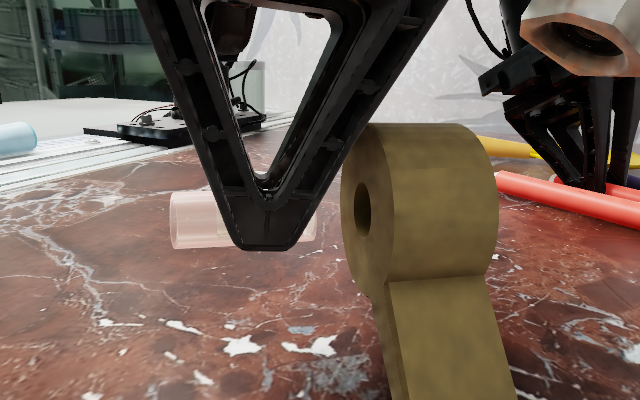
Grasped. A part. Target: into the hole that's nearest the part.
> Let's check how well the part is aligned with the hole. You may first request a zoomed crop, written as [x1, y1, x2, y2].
[130, 50, 420, 340]
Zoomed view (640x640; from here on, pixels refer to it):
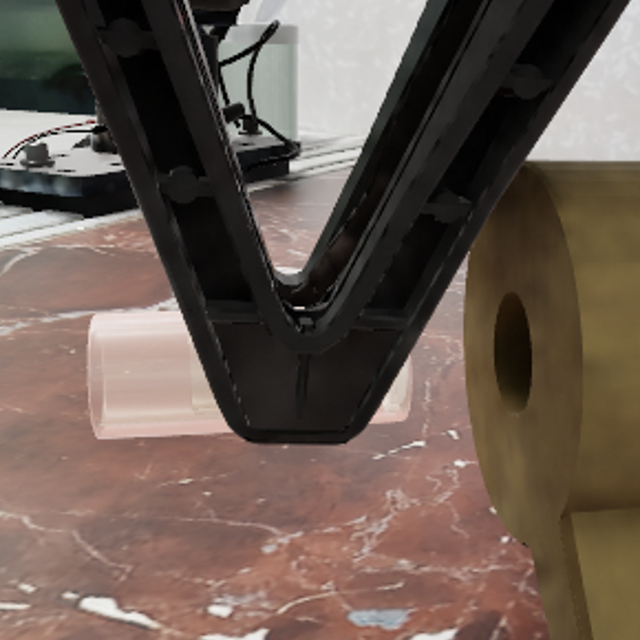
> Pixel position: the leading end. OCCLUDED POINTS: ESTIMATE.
(401, 363)
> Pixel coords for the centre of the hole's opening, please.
(511, 353)
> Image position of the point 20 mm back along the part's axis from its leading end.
(235, 370)
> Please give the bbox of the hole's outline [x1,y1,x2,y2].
[493, 291, 532, 415]
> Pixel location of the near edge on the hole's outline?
(532, 352)
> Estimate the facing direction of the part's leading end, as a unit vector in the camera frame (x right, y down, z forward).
[0.98, -0.03, 0.20]
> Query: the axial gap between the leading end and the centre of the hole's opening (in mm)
13.3
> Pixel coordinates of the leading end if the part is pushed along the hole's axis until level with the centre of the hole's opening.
(505, 359)
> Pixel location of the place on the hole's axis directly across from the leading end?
(405, 358)
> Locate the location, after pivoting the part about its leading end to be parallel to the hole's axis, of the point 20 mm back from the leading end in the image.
(235, 370)
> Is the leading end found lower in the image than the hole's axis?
yes
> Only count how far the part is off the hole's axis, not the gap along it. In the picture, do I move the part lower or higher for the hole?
Move it higher in the picture.
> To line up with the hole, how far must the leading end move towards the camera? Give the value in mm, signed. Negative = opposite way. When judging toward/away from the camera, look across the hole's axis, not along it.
2.9
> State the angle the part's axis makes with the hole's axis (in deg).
1
